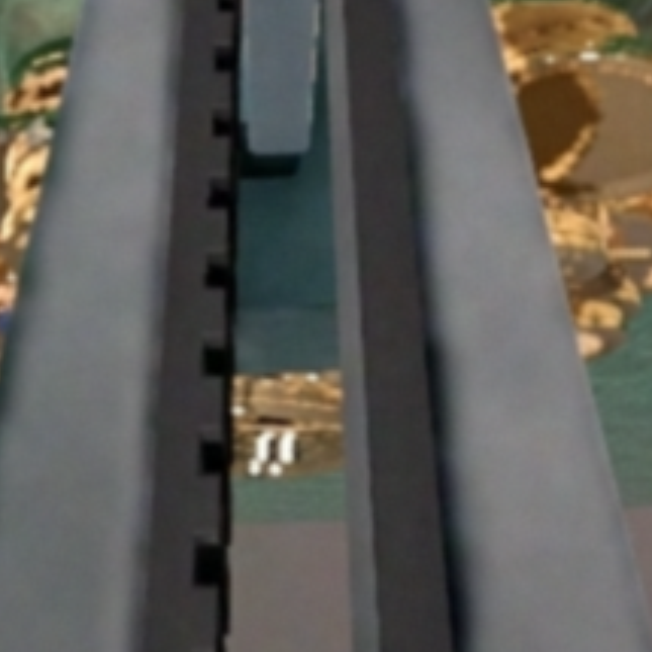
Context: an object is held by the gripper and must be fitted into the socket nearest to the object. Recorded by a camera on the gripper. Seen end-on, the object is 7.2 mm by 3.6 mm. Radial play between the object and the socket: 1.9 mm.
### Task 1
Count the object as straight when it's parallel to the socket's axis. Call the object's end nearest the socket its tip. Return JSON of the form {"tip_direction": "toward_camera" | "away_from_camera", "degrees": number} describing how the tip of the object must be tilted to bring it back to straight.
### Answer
{"tip_direction": "away_from_camera", "degrees": 2}
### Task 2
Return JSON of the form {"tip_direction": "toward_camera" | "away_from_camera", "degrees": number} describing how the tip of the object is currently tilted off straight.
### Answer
{"tip_direction": "toward_camera", "degrees": 2}
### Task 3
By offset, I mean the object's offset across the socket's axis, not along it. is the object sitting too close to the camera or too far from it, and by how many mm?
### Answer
too close to the camera, 2.0 mm
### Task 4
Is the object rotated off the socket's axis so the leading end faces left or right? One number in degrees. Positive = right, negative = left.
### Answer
0
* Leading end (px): x=278, y=141
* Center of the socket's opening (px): x=256, y=149
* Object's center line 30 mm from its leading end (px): x=280, y=23
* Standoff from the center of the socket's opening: 8.1 mm
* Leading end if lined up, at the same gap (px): x=256, y=125
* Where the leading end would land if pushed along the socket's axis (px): x=278, y=165
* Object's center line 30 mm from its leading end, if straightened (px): x=281, y=30
